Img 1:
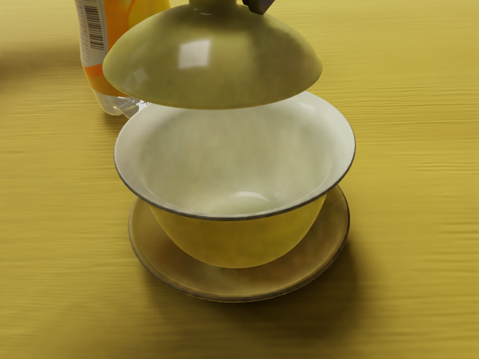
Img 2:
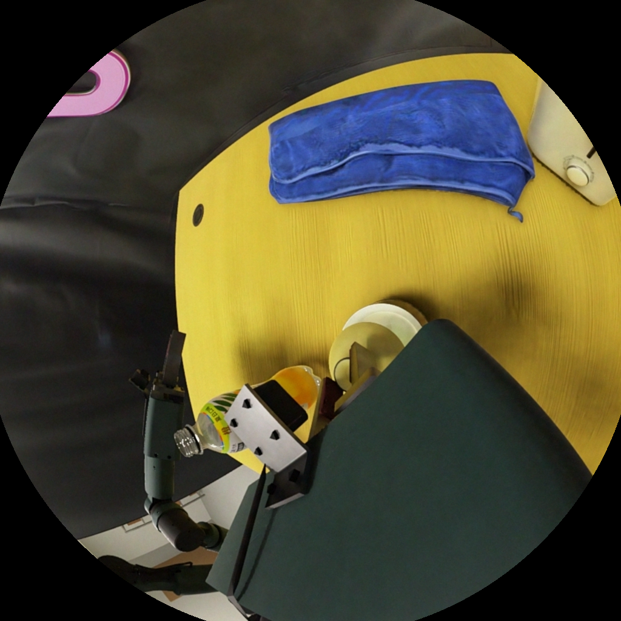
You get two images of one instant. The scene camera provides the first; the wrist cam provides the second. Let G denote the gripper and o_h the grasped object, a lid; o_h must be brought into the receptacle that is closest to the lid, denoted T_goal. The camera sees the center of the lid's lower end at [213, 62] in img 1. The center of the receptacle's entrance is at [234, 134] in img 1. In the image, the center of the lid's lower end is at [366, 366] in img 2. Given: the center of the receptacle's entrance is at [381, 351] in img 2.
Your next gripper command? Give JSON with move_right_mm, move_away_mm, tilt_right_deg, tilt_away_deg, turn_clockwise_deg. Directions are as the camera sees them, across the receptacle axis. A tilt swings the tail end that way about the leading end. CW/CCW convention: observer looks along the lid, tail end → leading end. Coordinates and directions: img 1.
{"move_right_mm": 5.5, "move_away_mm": -5.3, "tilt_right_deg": -4, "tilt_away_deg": -4, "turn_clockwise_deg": 0}
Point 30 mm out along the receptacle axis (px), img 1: [229, 60]
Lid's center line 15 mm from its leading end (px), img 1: [213, 17]
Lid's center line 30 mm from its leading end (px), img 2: [350, 375]
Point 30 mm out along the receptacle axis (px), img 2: [371, 360]
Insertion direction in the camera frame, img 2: [0.56, -0.08, 0.83]
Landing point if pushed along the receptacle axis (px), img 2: [376, 357]
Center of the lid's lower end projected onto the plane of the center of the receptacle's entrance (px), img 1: [219, 128]
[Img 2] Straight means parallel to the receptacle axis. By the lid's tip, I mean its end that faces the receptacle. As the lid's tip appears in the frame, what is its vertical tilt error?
Tip tilted down
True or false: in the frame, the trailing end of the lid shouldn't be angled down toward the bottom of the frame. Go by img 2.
False
